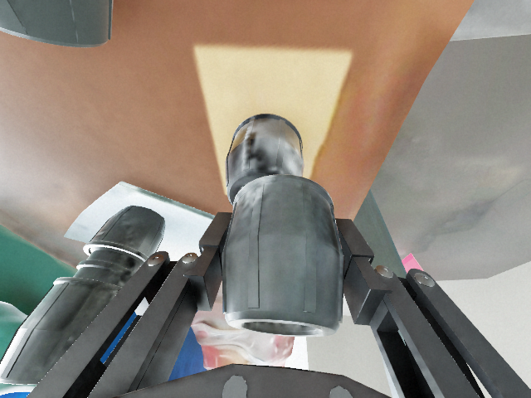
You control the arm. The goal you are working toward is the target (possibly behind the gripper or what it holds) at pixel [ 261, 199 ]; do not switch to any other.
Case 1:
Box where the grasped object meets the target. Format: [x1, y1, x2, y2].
[140, 118, 420, 398]
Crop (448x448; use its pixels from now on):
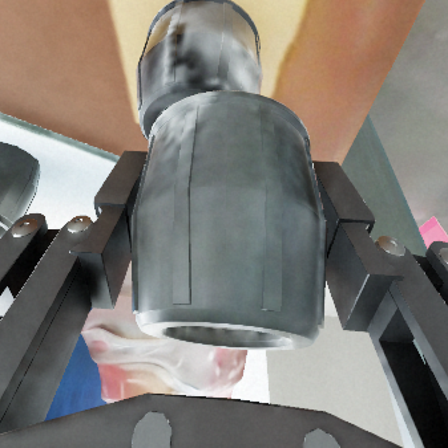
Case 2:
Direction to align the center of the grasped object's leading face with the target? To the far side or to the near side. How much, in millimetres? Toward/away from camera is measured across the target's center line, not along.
3 mm to the near side
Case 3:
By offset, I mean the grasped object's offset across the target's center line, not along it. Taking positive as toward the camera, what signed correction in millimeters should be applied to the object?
+3 mm
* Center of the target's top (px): [194, 130]
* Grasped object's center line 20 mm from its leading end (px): [226, 211]
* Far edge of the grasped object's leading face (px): [222, 190]
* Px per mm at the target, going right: 3.3
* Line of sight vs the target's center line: 48°
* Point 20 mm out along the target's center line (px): [188, 187]
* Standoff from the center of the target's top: 5 mm
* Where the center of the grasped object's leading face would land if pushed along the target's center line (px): [227, 138]
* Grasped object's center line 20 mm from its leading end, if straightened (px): [227, 211]
